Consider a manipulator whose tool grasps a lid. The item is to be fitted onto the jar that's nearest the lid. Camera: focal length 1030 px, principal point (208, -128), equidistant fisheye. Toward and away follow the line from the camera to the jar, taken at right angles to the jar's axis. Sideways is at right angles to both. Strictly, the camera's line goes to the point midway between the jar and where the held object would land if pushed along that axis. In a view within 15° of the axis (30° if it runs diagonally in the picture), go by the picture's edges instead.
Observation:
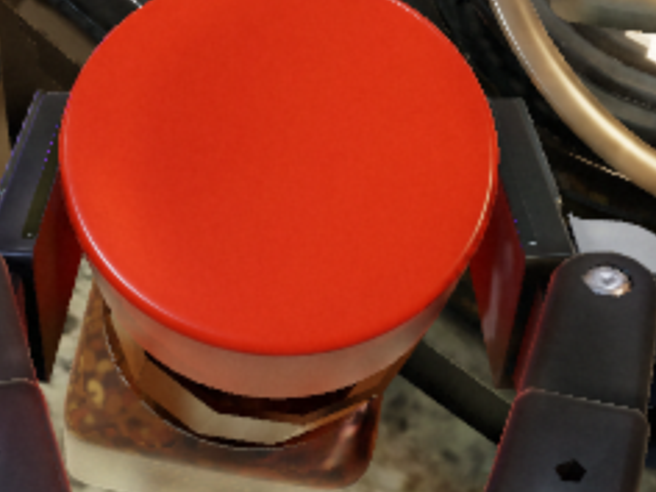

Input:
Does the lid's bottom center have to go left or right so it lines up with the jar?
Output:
right
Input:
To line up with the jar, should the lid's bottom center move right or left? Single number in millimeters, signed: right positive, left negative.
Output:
4.3
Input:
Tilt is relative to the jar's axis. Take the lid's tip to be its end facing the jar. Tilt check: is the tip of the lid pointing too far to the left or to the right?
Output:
right
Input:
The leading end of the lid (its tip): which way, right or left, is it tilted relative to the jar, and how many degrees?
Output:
Right, 8°
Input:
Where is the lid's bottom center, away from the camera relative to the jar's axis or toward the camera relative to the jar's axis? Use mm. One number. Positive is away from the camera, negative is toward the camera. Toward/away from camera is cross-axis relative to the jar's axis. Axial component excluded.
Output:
3.3
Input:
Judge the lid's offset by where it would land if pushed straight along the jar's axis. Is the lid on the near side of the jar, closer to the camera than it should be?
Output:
No
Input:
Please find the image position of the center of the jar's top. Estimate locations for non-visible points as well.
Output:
(281, 266)
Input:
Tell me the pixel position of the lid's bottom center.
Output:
(275, 221)
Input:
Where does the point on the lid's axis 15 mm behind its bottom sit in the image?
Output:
(277, 183)
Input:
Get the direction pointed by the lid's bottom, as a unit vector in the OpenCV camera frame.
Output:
[0.04, 0.63, 0.77]
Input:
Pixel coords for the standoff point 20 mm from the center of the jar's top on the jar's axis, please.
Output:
(308, 225)
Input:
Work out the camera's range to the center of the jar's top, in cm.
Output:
15.8 cm
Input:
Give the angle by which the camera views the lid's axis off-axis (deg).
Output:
20°
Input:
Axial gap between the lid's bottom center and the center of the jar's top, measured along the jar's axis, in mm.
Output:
6.5 mm
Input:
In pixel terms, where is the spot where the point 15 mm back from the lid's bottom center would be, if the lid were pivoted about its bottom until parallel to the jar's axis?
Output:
(295, 186)
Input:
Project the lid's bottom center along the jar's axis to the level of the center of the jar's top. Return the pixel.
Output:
(267, 234)
